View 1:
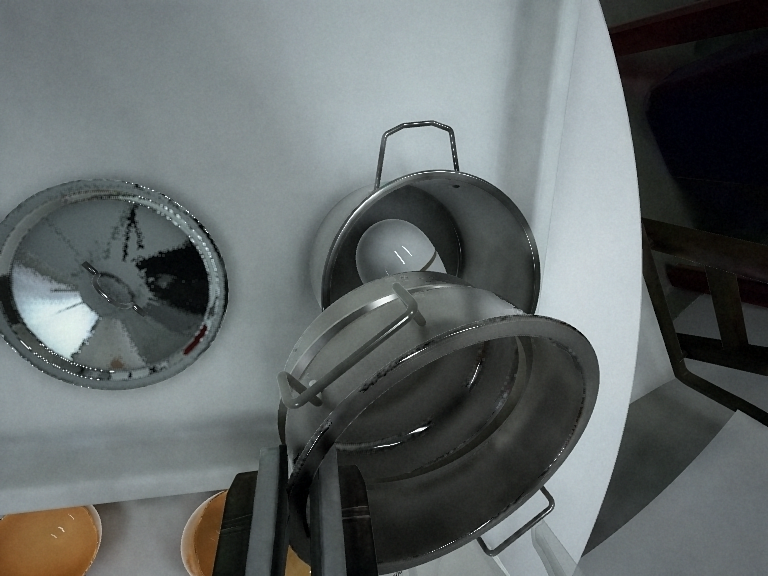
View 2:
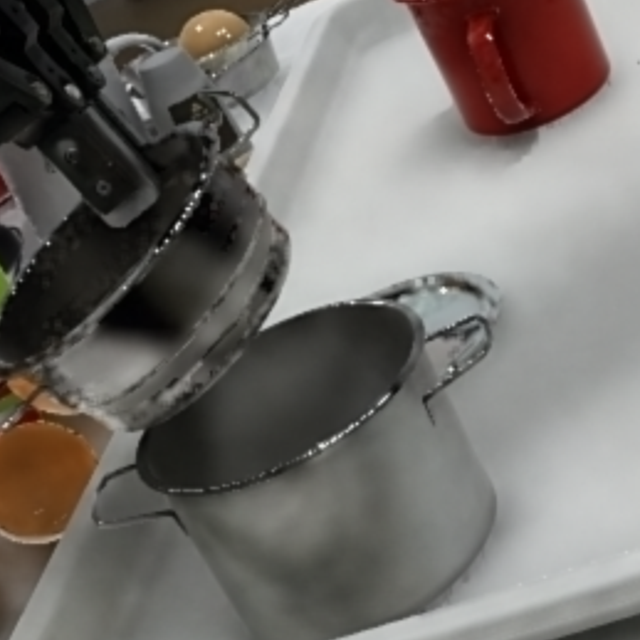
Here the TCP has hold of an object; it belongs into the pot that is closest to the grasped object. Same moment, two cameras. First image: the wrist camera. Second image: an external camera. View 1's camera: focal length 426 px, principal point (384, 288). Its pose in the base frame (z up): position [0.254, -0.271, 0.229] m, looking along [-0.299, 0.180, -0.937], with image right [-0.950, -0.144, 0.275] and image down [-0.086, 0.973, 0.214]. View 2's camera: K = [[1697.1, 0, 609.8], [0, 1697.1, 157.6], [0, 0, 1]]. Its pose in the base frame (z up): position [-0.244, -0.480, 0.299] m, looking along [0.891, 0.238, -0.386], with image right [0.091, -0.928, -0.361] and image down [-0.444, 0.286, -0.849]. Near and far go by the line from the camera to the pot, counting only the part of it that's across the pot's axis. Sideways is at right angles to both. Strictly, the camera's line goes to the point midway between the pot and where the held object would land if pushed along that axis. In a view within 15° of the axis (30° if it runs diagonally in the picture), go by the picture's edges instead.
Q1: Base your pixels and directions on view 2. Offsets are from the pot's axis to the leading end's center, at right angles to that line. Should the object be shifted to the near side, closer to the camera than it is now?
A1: Yes
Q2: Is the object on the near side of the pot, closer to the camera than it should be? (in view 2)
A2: No
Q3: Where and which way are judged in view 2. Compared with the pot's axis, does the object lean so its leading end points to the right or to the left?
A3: Right
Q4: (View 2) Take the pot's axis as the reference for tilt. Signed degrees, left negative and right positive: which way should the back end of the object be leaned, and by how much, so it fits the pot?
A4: +19°
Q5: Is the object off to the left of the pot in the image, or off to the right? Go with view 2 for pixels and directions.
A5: It's off to the left.
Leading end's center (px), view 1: (392, 366)
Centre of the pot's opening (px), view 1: (439, 292)
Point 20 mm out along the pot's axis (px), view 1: (461, 304)
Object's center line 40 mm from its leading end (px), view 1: (447, 454)
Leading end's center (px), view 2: (202, 329)
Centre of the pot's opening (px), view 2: (279, 389)
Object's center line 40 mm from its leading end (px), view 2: (108, 252)
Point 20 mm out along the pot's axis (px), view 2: (251, 336)
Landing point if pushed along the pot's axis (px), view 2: (226, 371)
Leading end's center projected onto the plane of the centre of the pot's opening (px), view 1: (379, 350)
